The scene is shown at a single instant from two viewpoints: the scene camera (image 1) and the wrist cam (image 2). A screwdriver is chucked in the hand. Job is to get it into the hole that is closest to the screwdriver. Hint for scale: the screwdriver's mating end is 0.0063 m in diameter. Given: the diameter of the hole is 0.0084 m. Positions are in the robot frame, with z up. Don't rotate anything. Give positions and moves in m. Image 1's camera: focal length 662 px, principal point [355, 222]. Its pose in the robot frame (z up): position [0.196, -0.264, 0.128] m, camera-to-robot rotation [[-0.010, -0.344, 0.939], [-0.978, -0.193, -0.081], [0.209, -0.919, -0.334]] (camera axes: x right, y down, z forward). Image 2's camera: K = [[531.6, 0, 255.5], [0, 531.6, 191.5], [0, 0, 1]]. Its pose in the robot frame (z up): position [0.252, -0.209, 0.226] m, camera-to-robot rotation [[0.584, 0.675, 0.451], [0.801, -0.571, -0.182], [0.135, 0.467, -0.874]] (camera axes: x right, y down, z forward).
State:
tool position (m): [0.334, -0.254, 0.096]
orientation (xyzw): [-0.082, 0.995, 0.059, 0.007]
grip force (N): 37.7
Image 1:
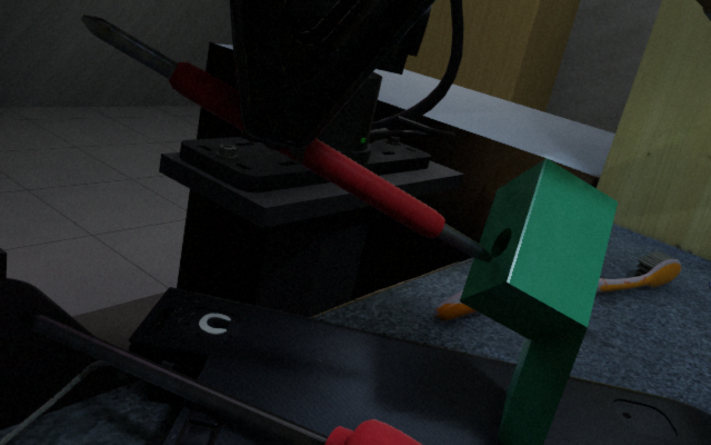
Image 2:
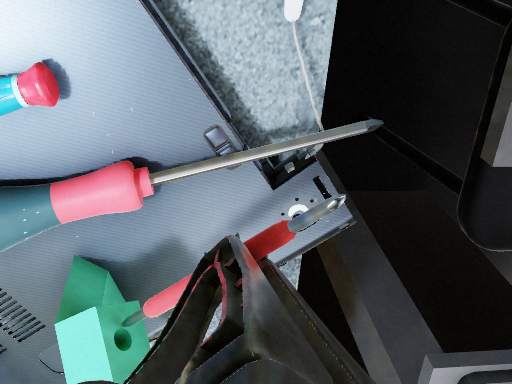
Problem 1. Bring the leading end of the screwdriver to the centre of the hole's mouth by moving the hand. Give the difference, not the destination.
[0.003, -0.002, 0.004]
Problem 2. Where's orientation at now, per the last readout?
[-0.082, 0.995, 0.059, 0.007]
